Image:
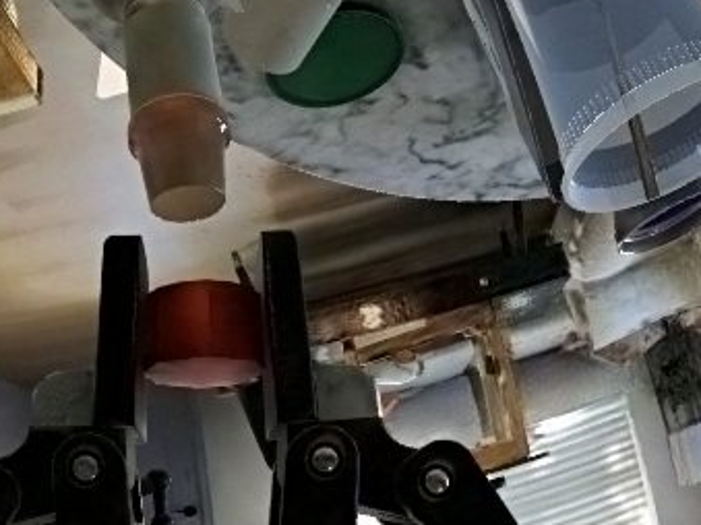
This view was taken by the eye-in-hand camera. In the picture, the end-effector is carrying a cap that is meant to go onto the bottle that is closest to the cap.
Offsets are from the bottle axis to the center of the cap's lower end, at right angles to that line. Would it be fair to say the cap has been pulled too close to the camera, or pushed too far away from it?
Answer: pulled
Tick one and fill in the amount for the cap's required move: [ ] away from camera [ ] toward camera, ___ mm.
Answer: Away from camera, 11 mm
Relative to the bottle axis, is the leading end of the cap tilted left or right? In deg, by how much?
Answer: Right, 5 degrees
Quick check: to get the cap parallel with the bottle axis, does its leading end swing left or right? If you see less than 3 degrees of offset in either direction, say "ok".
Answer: Left
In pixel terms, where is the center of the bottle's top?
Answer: (188, 205)
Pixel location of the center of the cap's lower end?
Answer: (202, 303)
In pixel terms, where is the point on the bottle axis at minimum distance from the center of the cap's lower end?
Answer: (202, 320)
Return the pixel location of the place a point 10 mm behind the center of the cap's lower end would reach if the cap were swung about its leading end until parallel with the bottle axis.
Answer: (207, 350)
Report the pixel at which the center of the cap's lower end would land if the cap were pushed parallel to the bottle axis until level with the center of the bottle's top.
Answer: (187, 181)
